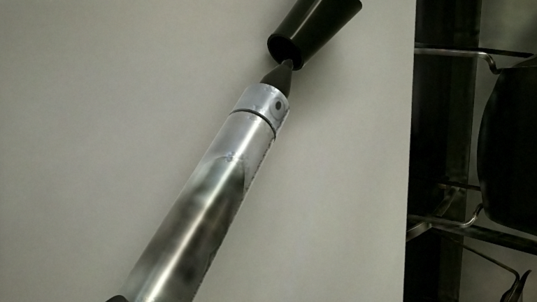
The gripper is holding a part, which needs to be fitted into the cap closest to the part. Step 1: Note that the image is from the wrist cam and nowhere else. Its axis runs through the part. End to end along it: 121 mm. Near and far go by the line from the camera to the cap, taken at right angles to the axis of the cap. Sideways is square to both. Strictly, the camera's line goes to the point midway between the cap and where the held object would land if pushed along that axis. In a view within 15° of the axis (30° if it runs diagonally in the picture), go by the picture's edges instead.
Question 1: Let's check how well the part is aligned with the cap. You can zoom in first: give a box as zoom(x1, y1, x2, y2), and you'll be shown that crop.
zoom(230, 0, 360, 130)
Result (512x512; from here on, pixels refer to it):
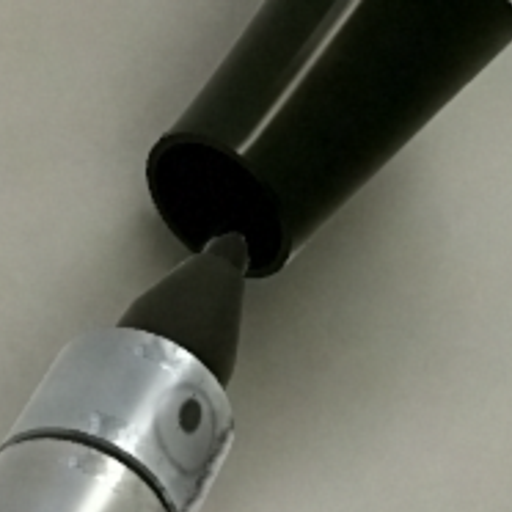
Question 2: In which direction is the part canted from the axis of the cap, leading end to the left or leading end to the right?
left
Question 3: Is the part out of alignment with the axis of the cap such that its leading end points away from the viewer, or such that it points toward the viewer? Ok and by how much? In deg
16° away
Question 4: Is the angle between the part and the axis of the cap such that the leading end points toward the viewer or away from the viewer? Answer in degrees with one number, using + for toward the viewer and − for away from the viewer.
-16
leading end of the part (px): x=237, y=237
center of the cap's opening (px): x=217, y=207
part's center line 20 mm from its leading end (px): x=158, y=377
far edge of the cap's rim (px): x=188, y=240
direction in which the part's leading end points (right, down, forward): [0.35, -0.69, 0.63]
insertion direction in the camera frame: [0.58, -0.70, 0.42]
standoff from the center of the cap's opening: 1.2 mm
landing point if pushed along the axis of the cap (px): x=245, y=228
